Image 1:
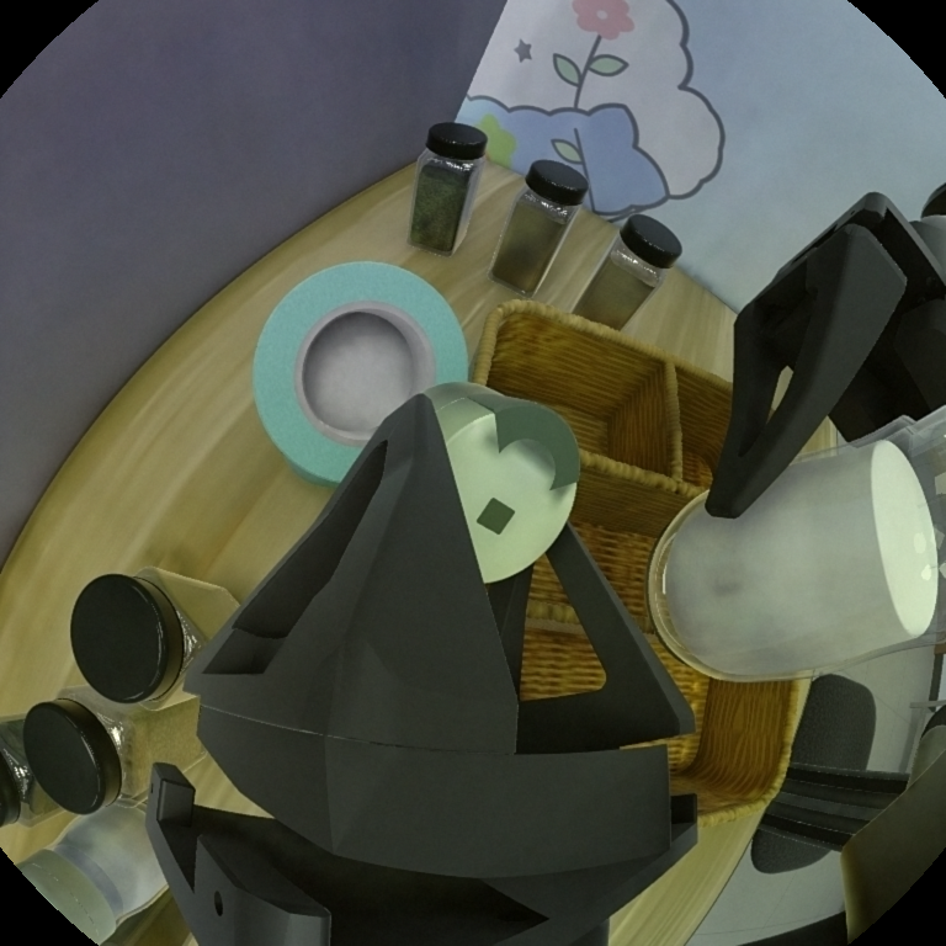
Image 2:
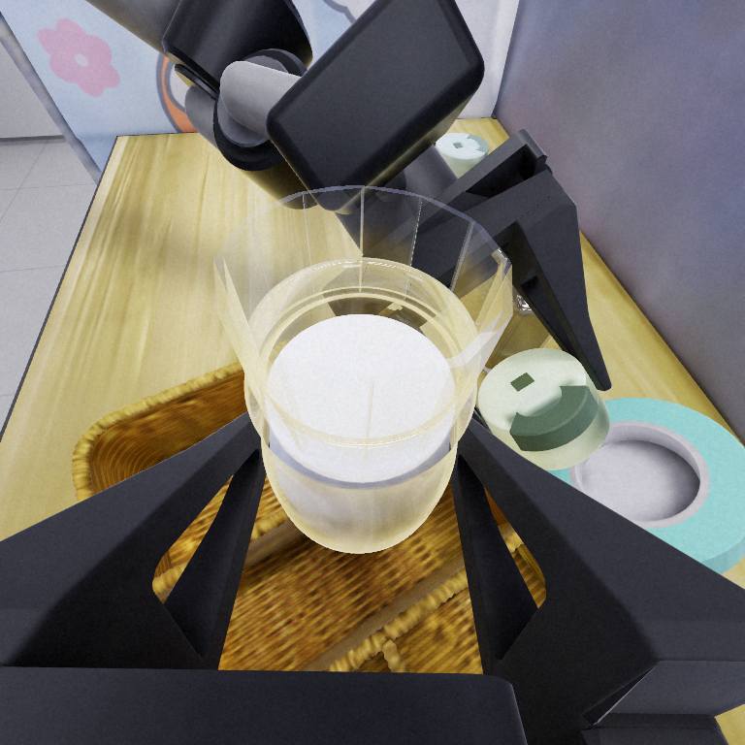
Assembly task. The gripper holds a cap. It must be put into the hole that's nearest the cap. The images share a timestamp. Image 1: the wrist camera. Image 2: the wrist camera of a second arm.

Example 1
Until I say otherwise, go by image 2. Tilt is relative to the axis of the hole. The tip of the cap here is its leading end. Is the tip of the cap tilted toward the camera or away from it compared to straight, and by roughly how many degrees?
Toward the camera, 4°
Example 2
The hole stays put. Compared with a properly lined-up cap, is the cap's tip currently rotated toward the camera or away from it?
The tip is rotated 4° toward the camera.
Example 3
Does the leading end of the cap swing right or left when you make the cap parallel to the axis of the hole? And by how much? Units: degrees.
0 degrees
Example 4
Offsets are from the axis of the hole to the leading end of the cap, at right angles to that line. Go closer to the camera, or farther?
Closer.
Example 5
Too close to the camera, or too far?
Too far.
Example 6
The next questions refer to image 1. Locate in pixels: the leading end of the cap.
(454, 465)
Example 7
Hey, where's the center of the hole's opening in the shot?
(368, 374)
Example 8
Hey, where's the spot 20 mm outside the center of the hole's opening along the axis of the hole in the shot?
(383, 378)
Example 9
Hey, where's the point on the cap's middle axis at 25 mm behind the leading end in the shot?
(496, 497)
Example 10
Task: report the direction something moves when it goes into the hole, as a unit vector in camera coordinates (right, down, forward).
[-0.49, -0.28, 0.82]
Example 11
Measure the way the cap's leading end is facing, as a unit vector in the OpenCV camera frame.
[-0.45, -0.33, 0.83]
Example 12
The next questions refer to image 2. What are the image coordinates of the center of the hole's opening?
(631, 469)
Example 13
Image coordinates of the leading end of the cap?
(548, 422)
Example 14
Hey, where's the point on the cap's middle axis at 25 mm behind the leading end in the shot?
(529, 392)
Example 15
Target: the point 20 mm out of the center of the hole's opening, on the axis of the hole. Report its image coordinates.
(624, 452)
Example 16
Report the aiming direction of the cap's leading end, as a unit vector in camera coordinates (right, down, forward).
[0.59, 0.62, 0.52]
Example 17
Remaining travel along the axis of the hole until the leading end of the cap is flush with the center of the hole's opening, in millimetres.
56 mm
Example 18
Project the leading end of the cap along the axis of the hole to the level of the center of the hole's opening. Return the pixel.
(577, 470)
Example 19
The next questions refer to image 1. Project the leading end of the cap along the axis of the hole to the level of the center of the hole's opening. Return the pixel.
(392, 429)
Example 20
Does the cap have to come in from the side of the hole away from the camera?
Yes
